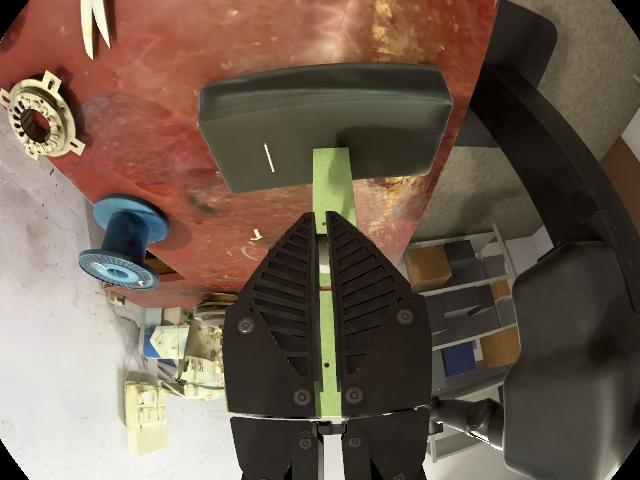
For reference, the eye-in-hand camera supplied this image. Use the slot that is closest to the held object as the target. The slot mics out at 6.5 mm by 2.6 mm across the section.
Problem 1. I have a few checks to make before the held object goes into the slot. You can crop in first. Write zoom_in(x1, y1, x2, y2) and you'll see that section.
zoom_in(290, 220, 390, 320)
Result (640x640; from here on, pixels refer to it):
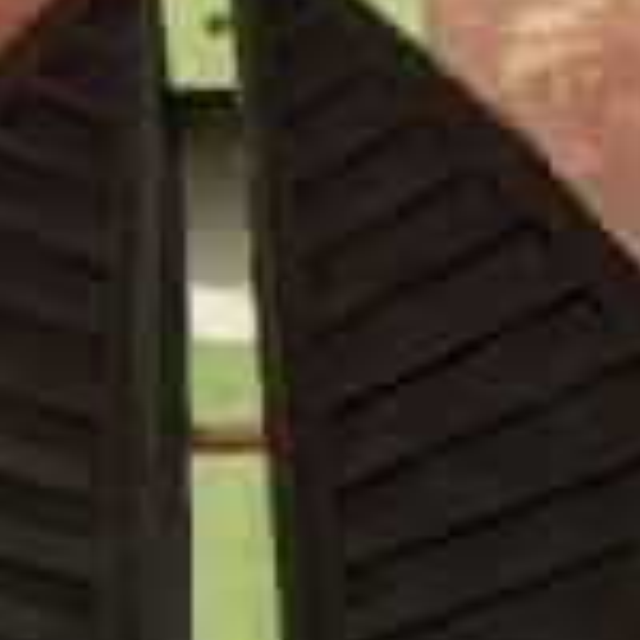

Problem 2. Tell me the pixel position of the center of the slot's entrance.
(226, 438)

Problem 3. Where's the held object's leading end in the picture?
(228, 333)

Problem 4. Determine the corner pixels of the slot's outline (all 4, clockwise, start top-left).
(190, 425), (262, 423), (263, 451), (191, 453)

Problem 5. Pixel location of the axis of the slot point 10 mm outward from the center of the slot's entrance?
(221, 402)

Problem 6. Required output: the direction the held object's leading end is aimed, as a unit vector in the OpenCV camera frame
[0.06, 0.55, 0.83]

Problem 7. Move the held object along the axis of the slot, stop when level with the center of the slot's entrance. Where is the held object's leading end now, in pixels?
(234, 381)

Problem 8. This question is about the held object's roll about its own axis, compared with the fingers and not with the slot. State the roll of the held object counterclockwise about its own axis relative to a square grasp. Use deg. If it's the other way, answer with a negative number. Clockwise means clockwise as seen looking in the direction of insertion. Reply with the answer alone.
-5

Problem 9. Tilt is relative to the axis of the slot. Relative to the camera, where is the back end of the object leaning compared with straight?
Away from the camera

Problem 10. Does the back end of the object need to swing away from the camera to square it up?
No

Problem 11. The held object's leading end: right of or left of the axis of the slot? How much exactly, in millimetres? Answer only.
Right, 1 mm

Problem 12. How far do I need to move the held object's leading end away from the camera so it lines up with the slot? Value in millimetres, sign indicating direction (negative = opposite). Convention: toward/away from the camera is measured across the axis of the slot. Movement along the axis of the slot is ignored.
-5

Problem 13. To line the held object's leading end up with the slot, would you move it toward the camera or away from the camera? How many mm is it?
Toward, 5 mm
